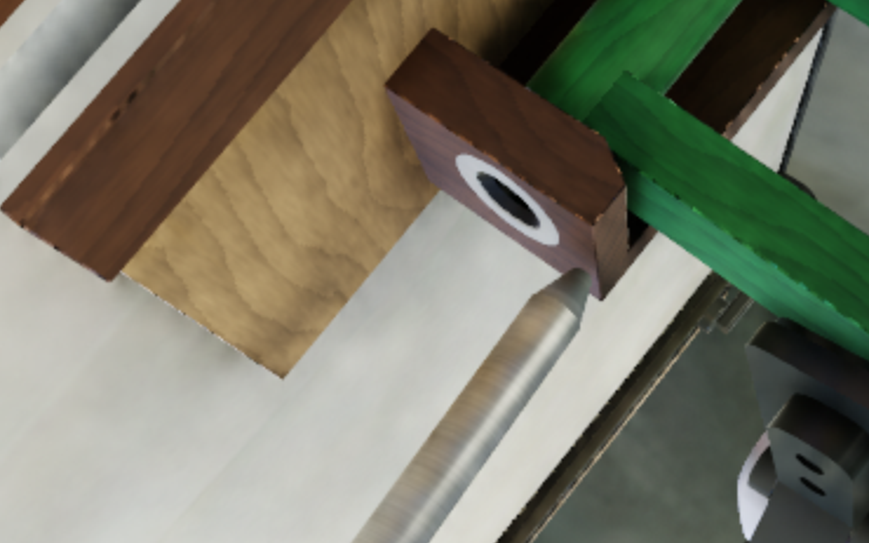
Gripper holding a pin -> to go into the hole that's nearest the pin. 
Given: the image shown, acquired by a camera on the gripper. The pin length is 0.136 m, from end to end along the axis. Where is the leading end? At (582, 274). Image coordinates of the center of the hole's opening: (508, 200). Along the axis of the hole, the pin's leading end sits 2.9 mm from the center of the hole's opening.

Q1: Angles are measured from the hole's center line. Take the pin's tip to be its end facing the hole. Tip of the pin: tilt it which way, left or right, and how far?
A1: 3° to the right
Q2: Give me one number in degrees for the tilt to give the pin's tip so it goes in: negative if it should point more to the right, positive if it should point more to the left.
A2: -3°
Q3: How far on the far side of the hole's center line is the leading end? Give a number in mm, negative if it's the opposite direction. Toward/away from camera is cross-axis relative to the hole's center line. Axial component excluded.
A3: -6.1
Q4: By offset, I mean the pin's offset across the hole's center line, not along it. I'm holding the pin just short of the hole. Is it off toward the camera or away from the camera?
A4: It's off toward the camera.
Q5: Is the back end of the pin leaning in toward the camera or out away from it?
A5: toward
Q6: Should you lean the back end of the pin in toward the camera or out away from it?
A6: away
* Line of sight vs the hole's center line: 75°
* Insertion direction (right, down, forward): [0.63, -0.77, 0.07]
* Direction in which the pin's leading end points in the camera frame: [0.56, -0.79, 0.24]
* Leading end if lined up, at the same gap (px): (496, 213)
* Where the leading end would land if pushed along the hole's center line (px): (594, 260)
